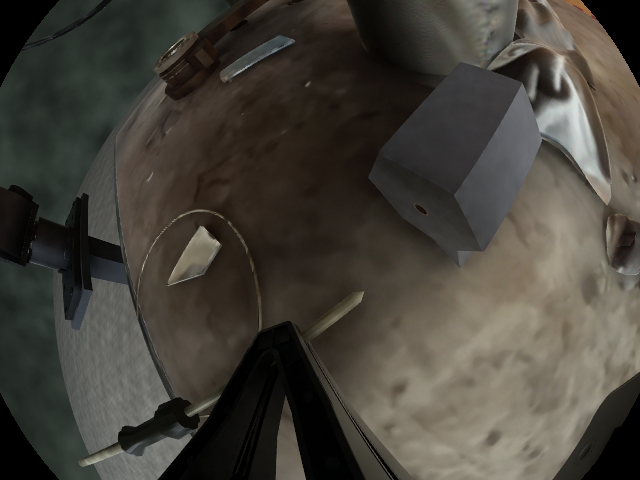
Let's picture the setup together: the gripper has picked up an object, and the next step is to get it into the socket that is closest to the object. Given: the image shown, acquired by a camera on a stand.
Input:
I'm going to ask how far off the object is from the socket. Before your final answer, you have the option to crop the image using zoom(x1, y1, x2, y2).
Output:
zoom(300, 160, 510, 370)
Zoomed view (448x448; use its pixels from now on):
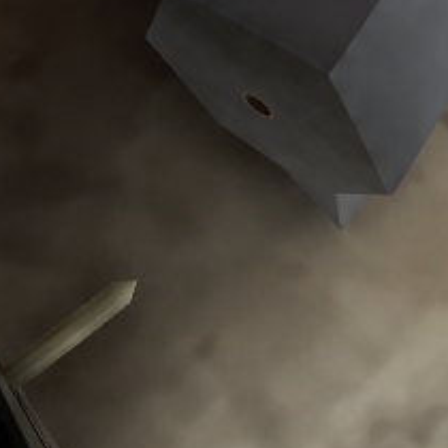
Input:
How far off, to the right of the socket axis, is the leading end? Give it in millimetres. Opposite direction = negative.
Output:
+2.6
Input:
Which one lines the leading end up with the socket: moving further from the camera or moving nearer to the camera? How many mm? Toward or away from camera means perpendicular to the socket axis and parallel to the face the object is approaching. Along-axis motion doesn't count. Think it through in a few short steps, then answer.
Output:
Leading end at x=137, y=279, socket at x=258, y=105
Gap along the axis ≈ 30.6 mm
Pushed straight in, it lands at x=267, y=121
Its miss has a component of 6.7 px further from the camera
Scale that way ≈ 2.12 px/mm
Offset = 6.7 / 2.12 = 3.2 mm
Final answer: 3.2 mm nearer
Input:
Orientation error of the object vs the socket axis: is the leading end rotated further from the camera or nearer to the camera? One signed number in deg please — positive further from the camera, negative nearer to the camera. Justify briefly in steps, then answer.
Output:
If it were straight, the object would be seen about 94° from end-on
It's seen about 82° from end-on
Its tail end leans 94 - 82 = 12° nearer to the camera, so its leading end points further from the camera
Final answer: +12
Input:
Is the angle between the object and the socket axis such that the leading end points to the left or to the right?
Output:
right
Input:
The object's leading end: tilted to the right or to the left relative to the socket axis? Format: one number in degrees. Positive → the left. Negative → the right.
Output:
-9
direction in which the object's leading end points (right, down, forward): [0.79, -0.60, 0.12]
